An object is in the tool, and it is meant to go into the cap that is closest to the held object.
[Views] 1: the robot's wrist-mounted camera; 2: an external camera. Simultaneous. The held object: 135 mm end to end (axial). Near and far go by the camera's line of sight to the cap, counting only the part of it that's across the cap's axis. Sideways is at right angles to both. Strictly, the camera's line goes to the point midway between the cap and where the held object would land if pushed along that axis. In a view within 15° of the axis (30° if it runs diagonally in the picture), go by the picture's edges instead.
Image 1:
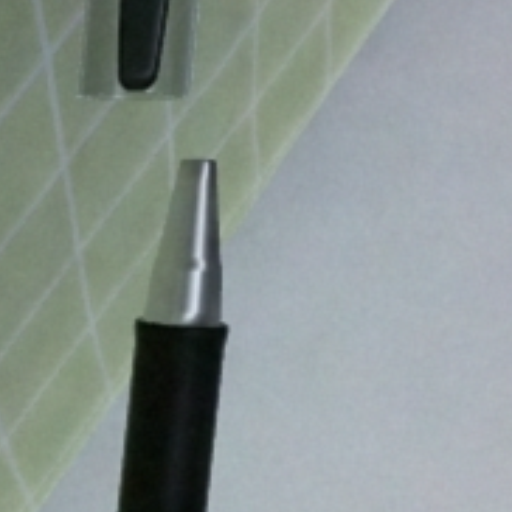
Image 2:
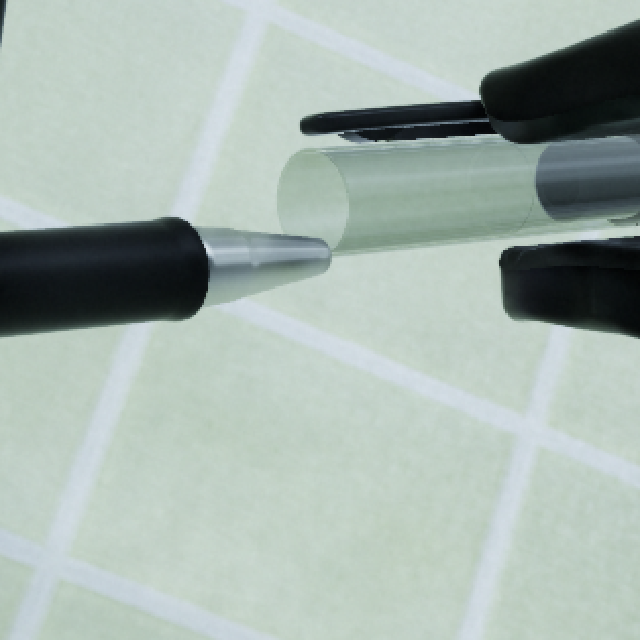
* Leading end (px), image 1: (198, 159)
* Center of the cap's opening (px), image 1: (132, 97)
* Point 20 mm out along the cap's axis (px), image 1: (113, 315)
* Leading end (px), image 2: (321, 256)
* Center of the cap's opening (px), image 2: (312, 203)
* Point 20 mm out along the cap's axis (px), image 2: (130, 219)
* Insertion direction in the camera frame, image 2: [0.71, -0.12, 0.69]
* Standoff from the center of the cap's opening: 0.53 cm
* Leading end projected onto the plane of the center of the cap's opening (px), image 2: (368, 251)
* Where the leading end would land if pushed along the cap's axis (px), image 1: (204, 100)

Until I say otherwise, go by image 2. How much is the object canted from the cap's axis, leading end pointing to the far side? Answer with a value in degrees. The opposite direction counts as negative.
-0.3

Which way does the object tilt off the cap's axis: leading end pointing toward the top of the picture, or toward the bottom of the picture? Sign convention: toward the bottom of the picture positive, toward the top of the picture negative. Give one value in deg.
0.5

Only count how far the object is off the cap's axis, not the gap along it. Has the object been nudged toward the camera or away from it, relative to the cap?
Toward it
